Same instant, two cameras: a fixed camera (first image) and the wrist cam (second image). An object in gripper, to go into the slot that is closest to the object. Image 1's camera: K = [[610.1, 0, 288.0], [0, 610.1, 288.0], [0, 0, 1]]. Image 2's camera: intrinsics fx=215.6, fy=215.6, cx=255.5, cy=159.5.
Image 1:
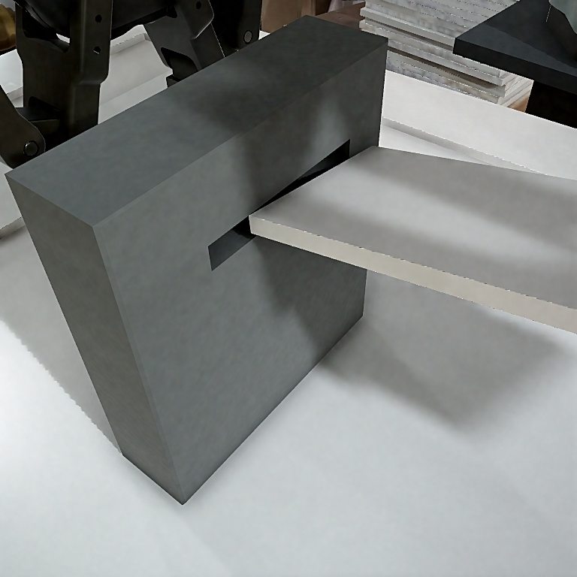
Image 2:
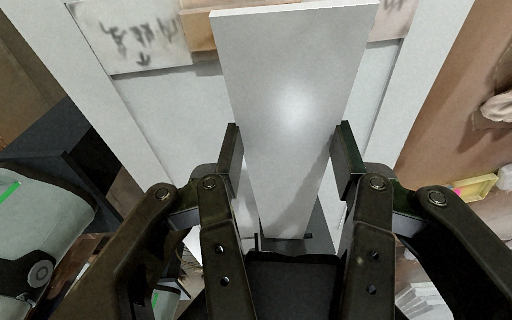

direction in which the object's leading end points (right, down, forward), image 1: [-0.77, -0.28, 0.58]

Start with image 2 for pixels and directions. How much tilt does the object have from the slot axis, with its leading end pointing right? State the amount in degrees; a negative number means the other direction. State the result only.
-1
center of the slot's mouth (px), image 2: [292, 237]
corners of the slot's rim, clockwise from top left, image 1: [207, 246], [350, 138], [348, 162], [211, 271]
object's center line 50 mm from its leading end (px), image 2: [283, 226]
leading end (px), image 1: [317, 185]
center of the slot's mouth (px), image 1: [286, 199]
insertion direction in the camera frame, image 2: [0.10, 0.70, 0.70]

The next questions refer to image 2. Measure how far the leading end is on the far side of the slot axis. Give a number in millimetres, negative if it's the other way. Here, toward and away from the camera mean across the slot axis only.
0.0

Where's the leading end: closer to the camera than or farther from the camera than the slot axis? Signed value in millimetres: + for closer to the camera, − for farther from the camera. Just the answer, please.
0.0
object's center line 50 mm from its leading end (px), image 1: [496, 226]
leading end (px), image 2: [283, 236]
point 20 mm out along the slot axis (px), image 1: [350, 229]
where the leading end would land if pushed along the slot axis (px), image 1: [314, 183]

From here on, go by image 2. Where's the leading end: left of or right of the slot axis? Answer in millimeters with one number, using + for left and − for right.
12.1

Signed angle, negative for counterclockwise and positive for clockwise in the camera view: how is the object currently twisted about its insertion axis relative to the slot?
8°

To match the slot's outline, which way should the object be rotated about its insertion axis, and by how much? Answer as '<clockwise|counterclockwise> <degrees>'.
counterclockwise 8
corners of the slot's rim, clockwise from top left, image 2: [272, 236], [311, 232], [312, 238], [272, 242]
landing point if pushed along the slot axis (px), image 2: [283, 237]
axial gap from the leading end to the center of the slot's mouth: 1.0 mm
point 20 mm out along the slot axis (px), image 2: [292, 230]

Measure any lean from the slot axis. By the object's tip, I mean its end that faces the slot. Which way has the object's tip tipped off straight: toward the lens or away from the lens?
Away from the lens, by 11°.

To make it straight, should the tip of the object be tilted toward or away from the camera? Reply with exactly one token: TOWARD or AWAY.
TOWARD
